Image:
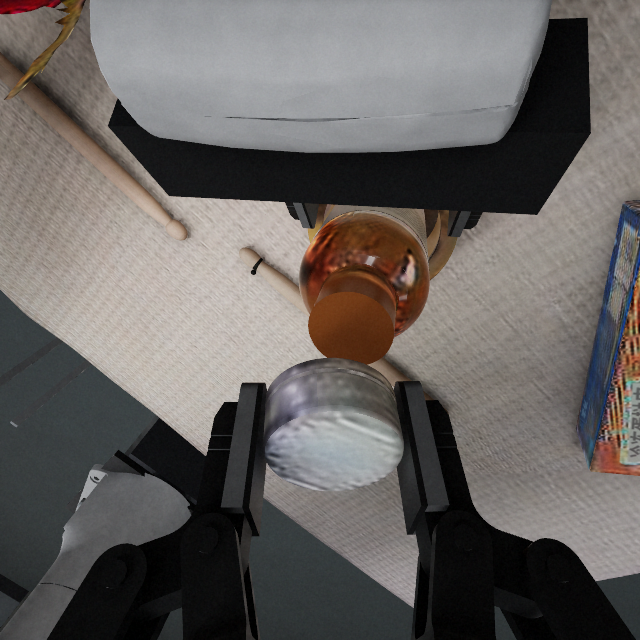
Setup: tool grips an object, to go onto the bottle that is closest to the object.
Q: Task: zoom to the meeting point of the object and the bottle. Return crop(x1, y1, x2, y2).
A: crop(140, 250, 430, 540)
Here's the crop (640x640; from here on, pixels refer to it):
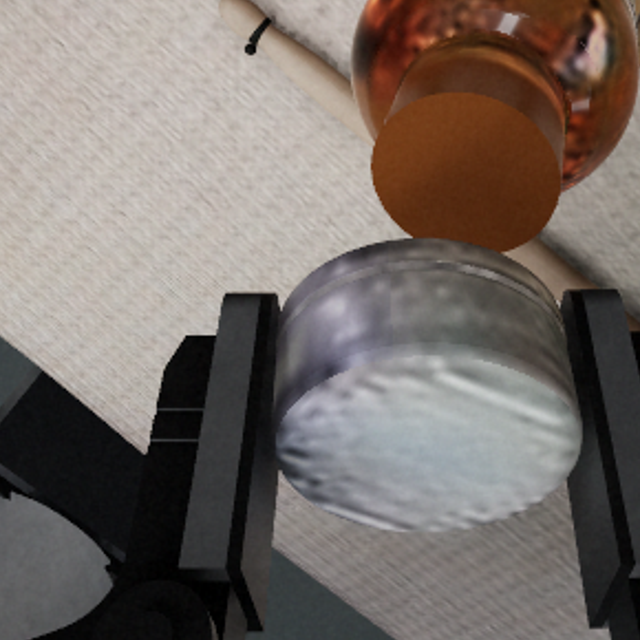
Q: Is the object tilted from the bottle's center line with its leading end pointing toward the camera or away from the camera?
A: Toward
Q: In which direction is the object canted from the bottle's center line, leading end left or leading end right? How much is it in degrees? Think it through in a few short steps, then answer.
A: Leading end at (419, 339)
10 mm back along its center line: (421, 397)
If it were straight, that would be at (404, 389)
The difference has a component of 19.0 px right
At about 7.5 px/mm, that's 19.0 / 7.5 = 2.5 mm
Its rear end leans asin(2.5 / 10) = 14° that way, so its leading end points left
So: Left, 14°
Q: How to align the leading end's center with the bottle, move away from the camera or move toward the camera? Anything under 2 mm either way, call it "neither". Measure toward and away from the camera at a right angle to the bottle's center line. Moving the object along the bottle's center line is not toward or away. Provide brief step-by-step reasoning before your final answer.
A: Leading end at (419, 339), bottle at (463, 178)
Gap along the axis ≈ 38.7 mm
Pushed straight on, it lands at (464, 195)
Its miss has a component of 15.7 px away from the camera
Scale that way ≈ 4.68 px/mm
Offset = 15.7 / 4.68 = 3.4 mm
So: Toward
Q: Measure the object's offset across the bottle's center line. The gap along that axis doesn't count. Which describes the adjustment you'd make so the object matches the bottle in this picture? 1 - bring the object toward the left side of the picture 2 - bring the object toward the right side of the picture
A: 1
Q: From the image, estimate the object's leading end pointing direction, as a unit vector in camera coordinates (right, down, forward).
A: [-0.01, -0.62, 0.78]
